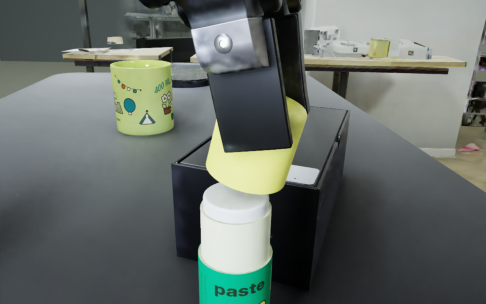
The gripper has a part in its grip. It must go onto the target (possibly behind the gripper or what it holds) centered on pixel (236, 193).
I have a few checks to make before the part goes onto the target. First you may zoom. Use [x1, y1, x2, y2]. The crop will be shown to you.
[150, 90, 290, 230]
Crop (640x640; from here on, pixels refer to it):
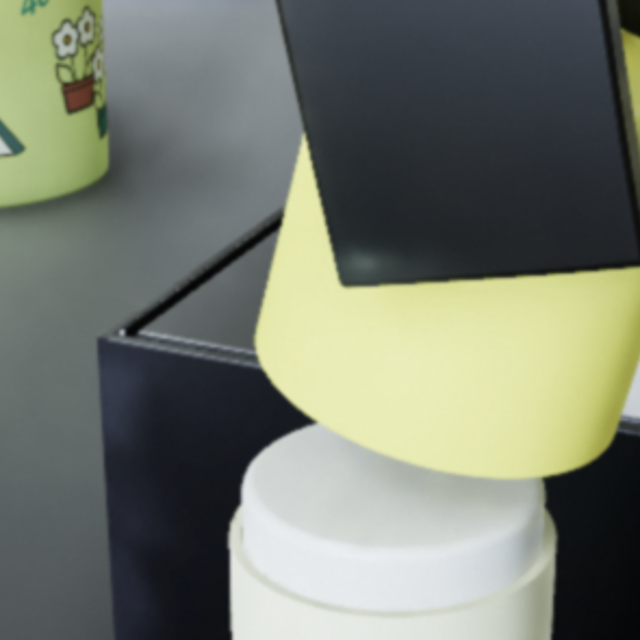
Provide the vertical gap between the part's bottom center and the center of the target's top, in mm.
7.0 mm
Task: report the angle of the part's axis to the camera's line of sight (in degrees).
63 deg
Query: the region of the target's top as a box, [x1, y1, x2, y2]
[240, 409, 546, 553]
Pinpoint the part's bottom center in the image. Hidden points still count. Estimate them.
[437, 375]
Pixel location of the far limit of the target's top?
[396, 409]
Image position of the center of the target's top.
[393, 475]
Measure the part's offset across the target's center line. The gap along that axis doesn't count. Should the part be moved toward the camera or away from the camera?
toward the camera
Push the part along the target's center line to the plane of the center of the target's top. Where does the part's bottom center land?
[435, 450]
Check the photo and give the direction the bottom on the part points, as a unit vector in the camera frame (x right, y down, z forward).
[-0.24, 0.88, 0.41]
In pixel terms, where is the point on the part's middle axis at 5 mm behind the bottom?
[452, 322]
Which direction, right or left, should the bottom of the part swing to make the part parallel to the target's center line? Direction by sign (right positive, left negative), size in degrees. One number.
+13
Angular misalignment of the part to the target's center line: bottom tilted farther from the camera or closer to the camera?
Farther
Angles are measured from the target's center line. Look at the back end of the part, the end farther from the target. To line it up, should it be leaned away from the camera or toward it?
Away
